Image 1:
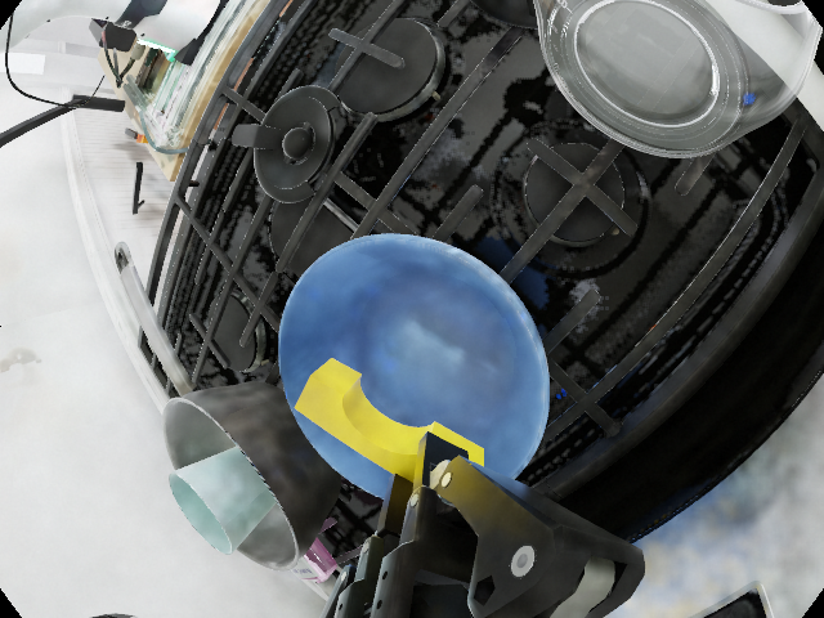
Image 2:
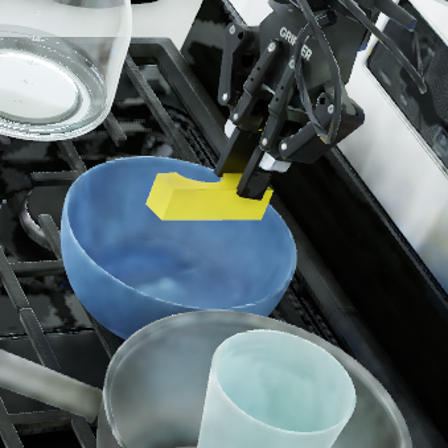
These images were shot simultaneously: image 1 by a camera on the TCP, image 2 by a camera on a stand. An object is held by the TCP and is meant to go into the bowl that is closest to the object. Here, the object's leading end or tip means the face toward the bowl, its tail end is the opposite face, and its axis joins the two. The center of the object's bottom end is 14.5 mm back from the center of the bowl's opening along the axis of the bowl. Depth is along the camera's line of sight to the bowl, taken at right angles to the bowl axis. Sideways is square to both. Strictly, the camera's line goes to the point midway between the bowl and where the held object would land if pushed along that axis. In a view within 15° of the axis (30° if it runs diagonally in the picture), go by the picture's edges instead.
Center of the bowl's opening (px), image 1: (390, 391)
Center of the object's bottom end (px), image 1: (397, 419)
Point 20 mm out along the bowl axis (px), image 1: (372, 407)
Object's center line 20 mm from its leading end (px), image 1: (387, 440)
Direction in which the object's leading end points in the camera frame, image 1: [0.20, -0.19, 0.96]
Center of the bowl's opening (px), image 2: (181, 229)
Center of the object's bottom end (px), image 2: (203, 211)
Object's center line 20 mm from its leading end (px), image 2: (212, 186)
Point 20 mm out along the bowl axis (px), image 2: (188, 207)
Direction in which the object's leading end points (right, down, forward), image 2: [-0.33, 0.85, 0.41]
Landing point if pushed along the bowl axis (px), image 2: (198, 227)
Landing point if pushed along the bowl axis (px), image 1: (409, 407)
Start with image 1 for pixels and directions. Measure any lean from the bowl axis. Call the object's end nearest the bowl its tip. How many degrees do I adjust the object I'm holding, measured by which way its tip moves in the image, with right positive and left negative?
8.5°
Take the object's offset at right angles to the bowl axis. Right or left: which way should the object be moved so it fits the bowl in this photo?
left
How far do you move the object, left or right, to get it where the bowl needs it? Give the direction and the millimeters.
13 mm left
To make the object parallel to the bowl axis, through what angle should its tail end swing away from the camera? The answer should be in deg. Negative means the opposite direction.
+8.0
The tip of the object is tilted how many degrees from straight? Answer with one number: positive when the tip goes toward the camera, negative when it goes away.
-8.0°
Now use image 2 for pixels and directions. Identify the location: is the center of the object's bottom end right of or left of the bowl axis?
Right
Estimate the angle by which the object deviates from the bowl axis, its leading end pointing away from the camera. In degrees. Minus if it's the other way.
-11.3
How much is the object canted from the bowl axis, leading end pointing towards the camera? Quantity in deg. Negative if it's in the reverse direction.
+11.3
